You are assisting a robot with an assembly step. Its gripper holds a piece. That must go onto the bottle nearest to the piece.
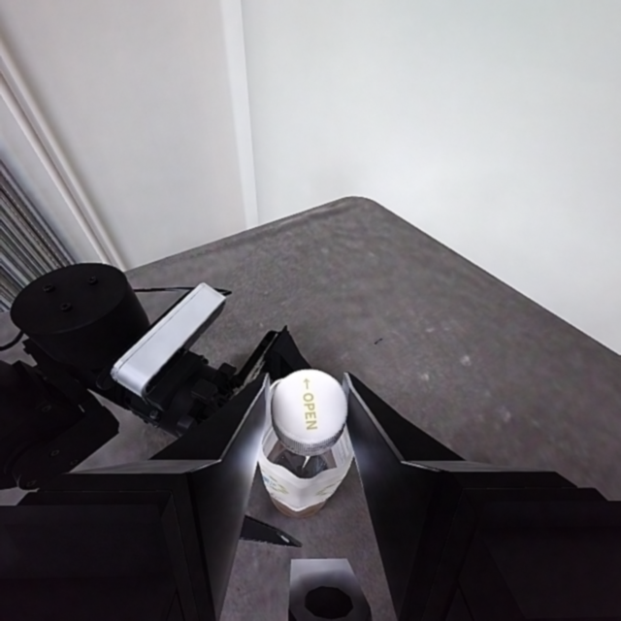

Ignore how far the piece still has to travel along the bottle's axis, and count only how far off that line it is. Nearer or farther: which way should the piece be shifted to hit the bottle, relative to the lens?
Farther
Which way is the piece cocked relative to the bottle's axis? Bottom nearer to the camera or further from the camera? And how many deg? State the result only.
nearer, 1 degree
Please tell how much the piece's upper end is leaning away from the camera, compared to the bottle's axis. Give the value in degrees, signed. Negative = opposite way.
1
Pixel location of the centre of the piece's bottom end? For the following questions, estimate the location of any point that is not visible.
(308, 417)
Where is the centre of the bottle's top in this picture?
(311, 392)
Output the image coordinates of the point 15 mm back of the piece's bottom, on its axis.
(309, 402)
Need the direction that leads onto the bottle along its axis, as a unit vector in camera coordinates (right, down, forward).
[-0.05, 0.65, 0.76]
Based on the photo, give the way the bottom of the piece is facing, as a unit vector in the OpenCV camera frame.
[-0.04, 0.66, 0.75]
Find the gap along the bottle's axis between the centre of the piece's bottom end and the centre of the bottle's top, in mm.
2.5 mm
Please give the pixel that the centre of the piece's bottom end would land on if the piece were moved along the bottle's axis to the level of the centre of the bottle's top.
(308, 419)
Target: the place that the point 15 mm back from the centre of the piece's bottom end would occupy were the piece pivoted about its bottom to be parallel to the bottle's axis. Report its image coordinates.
(310, 403)
